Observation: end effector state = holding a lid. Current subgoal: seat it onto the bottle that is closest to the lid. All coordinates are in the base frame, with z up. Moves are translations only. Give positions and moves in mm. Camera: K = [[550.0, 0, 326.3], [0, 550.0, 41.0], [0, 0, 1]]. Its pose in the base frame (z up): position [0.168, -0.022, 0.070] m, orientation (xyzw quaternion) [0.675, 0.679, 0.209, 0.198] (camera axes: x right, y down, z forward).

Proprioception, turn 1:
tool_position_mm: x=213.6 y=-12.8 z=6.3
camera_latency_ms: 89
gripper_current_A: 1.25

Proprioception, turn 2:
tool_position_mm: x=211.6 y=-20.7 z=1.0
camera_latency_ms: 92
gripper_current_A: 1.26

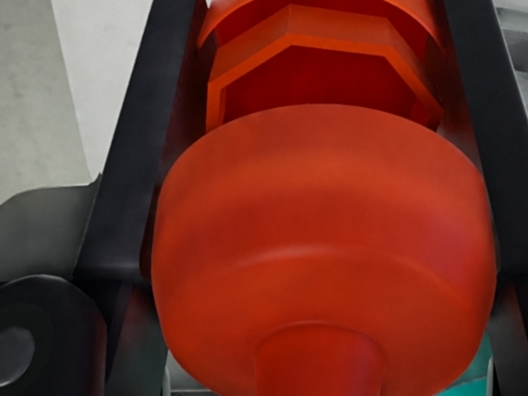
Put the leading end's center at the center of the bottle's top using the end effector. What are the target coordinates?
x=208.0 y=-21.0 z=-9.8

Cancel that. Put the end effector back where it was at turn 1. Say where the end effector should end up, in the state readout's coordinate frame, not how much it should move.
x=213.6 y=-12.8 z=6.3

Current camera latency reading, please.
92 ms

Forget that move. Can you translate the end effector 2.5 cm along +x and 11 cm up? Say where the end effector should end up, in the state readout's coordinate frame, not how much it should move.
x=236.6 y=-20.7 z=111.0
